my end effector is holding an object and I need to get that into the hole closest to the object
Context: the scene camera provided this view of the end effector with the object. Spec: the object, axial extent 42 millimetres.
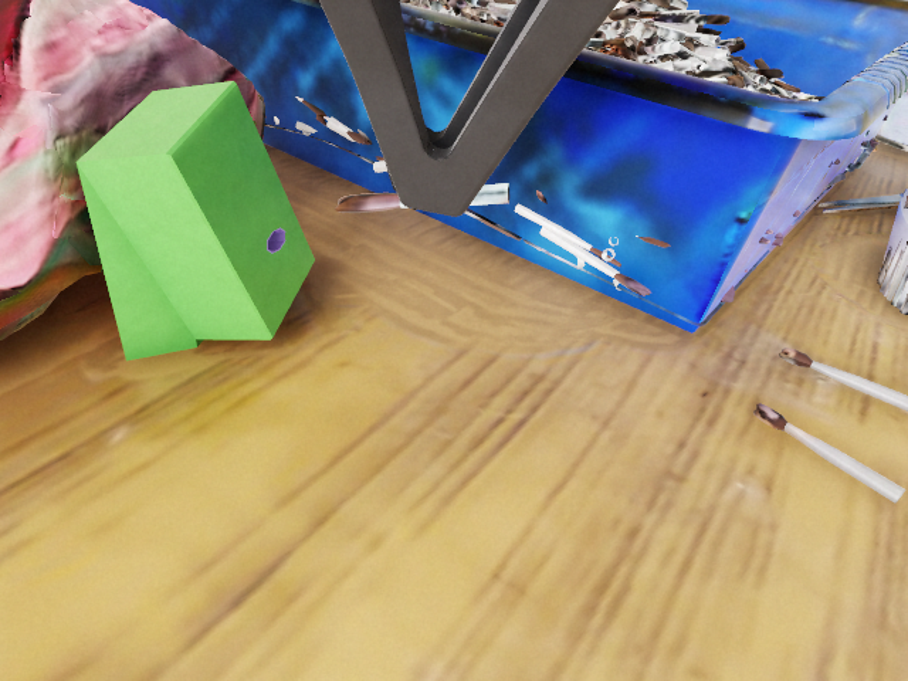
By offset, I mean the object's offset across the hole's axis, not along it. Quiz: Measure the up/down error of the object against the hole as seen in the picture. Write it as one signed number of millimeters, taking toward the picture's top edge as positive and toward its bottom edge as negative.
+7.9 mm
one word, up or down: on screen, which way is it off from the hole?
up
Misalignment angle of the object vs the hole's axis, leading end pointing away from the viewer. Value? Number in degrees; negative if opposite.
-5
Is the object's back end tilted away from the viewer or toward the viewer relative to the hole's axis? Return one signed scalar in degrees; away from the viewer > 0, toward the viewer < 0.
5
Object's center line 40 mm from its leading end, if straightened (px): (498, 194)
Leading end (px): (335, 204)
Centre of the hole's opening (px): (276, 240)
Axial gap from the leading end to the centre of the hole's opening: 16.8 mm
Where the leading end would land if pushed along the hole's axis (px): (274, 208)
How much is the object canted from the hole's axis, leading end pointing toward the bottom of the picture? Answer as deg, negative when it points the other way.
0
